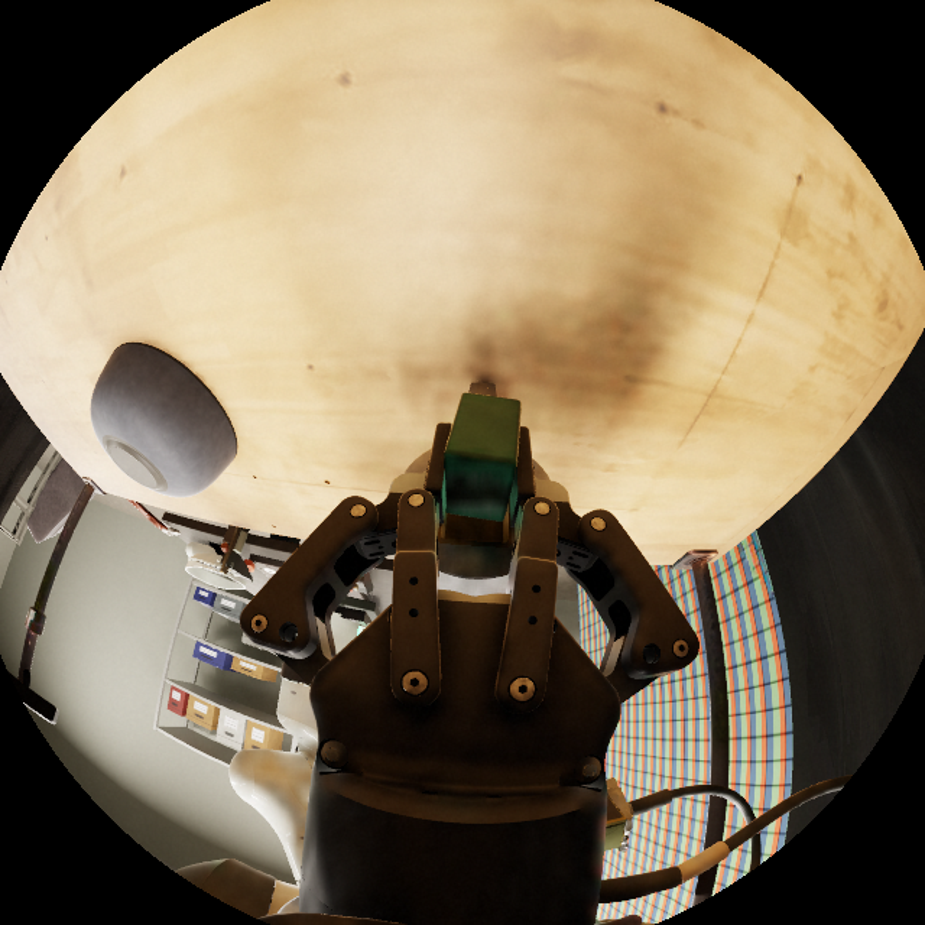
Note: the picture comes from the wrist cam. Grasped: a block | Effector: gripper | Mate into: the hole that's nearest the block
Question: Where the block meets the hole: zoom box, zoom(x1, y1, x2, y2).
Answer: zoom(360, 390, 560, 590)
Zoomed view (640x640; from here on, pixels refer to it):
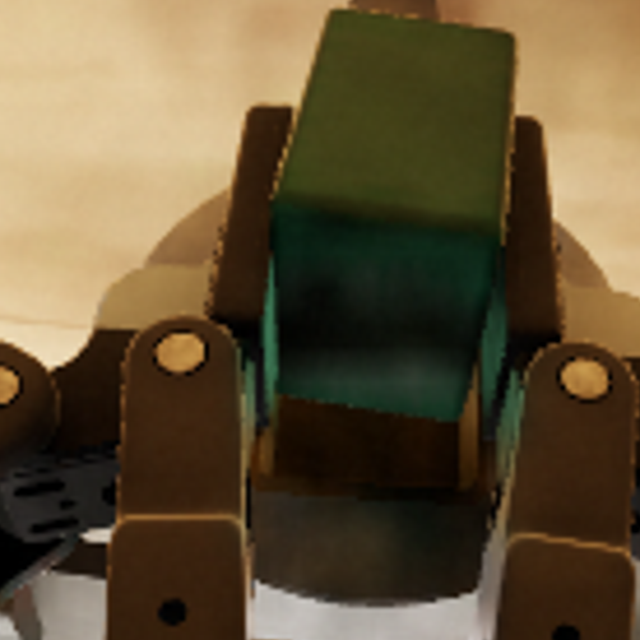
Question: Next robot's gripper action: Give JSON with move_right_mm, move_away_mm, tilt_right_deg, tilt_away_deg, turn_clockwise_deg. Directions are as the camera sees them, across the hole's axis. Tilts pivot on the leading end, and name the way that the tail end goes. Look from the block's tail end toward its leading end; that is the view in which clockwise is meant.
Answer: {"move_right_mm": -0.7, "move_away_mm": -6.1, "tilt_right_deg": -1, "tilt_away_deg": -5, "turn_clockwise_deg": -6}
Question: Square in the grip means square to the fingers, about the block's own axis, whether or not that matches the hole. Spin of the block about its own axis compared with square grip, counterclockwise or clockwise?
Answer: Clockwise
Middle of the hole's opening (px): [375, 349]
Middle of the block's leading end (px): [384, 301]
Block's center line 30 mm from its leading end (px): [402, 142]
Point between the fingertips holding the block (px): [390, 161]
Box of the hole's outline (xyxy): [257, 227, 476, 490]
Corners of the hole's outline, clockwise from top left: [287, 227], [476, 239], [476, 490], [257, 476]
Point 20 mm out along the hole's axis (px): [382, 264]
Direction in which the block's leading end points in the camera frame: [-0.04, 0.69, 0.72]
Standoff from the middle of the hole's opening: 3 mm
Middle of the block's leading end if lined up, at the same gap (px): [376, 337]
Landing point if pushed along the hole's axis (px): [383, 314]
